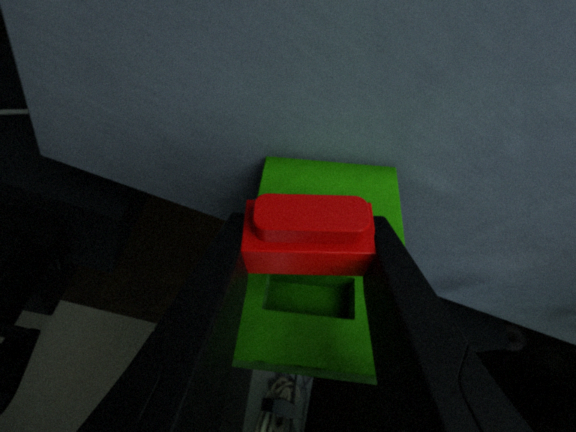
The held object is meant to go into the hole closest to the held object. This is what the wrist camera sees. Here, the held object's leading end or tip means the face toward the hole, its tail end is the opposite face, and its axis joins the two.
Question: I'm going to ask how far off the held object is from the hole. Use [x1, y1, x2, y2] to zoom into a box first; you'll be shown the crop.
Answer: [200, 160, 380, 340]
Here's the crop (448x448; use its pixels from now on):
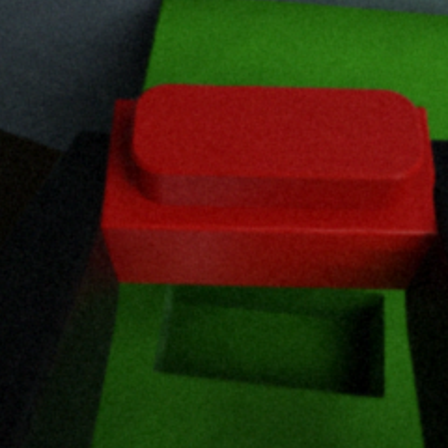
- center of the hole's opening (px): (271, 331)
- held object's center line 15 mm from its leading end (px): (268, 165)
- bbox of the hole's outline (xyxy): [152, 270, 385, 398]
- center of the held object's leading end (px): (260, 227)
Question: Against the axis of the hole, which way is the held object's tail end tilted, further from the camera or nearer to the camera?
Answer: nearer
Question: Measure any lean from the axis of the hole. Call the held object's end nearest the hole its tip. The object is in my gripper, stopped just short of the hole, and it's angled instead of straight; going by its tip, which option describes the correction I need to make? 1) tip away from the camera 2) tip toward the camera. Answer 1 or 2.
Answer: 2
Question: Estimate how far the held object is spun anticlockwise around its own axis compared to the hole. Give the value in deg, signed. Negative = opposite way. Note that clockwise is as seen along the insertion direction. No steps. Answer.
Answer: 5
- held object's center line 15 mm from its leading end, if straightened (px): (268, 158)
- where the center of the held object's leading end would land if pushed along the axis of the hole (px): (248, 327)
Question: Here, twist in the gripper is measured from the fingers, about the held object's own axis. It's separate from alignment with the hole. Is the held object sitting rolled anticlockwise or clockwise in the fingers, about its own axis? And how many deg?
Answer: 1° anticlockwise
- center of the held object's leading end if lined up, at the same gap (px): (291, 232)
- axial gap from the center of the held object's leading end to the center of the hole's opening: 33.6 mm
